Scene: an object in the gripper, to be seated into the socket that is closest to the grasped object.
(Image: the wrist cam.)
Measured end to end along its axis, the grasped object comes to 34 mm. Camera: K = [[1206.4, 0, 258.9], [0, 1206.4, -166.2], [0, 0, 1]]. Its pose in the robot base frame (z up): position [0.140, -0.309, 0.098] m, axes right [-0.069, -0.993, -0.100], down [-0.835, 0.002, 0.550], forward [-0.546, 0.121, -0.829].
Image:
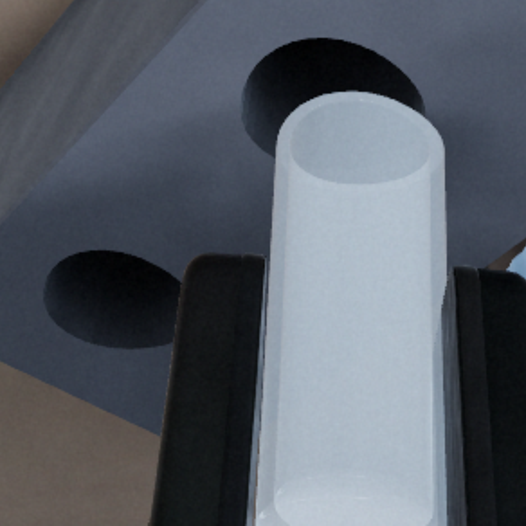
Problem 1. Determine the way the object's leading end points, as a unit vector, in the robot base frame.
[0.12, 0.01, -0.99]
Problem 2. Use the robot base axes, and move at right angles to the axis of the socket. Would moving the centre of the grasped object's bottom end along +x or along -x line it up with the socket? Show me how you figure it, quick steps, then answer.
Move right ≈ -2.8 mm, along [-0.07, -1.00, 0.00]
Move farther from the camera ≈ -2.4 mm, along [-1.00, 0.07, 0.00]
x: -2.8 × -0.07 + -2.4 × -1.0 = 2.6 mm
Final answer: +x
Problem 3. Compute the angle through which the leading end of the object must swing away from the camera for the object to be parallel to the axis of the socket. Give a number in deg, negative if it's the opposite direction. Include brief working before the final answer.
Leading end at [358, 144]
30 mm back along its center line: [352, 477]
If it were straight, that would be at [345, 454]
The difference has a component of 25.5 px farther from the camera
At about 7.29 px/mm, that's 25.5 / 7.29 = 3.5 mm
Its rear end leans asin(3.5 / 30) = 7° that way, so its leading end points closer to the camera
Final answer: +7
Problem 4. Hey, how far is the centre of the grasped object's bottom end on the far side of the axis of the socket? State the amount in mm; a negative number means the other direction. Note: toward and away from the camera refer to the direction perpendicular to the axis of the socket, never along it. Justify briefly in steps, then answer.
Leading end at [358, 144], socket at [330, 108]
Gap along the axis ≈ 2.0 mm
Pushed straight in, it lands at [358, 128]
Its miss has a component of 17.4 px farther from the camera
Scale that way ≈ 7.38 px/mm
Offset = 17.4 / 7.38 = 2.4 mm
Final answer: +2.4
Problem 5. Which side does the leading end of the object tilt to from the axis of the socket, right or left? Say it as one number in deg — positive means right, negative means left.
-1
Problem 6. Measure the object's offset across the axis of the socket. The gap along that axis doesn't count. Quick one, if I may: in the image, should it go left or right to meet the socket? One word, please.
left
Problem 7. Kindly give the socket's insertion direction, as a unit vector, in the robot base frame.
[0.00, 0.00, -1.00]
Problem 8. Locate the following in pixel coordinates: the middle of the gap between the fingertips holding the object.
[353, 328]
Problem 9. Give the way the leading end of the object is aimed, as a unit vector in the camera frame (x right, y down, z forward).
[0.08, -0.64, 0.76]
